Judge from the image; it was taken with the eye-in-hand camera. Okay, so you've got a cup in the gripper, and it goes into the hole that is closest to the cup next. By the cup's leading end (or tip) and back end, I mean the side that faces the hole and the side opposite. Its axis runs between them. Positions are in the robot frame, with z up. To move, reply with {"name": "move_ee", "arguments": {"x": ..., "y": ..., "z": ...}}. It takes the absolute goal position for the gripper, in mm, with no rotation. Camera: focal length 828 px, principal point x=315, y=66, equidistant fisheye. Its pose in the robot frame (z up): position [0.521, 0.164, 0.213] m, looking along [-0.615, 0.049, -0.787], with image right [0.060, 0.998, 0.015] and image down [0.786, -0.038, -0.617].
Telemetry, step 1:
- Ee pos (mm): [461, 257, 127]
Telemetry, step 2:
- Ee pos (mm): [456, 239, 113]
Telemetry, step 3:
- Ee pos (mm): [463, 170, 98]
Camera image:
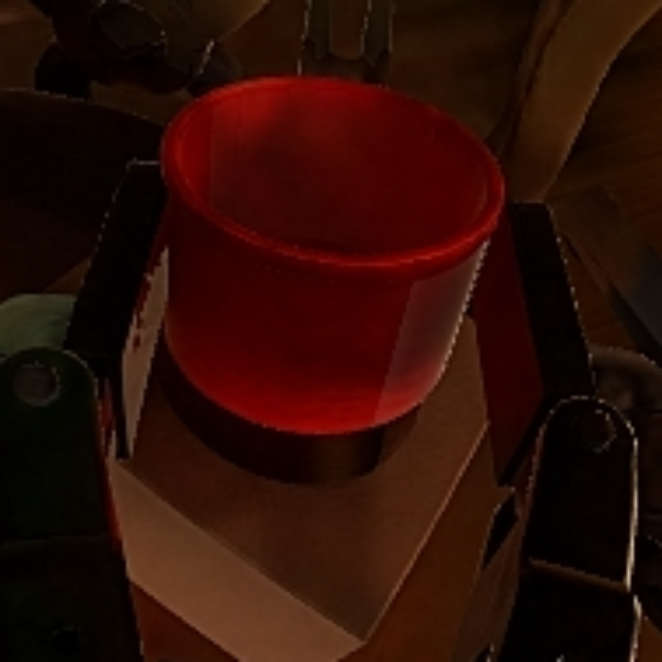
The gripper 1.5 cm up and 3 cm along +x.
{"name": "move_ee", "arguments": {"x": 493, "y": 170, "z": 113}}
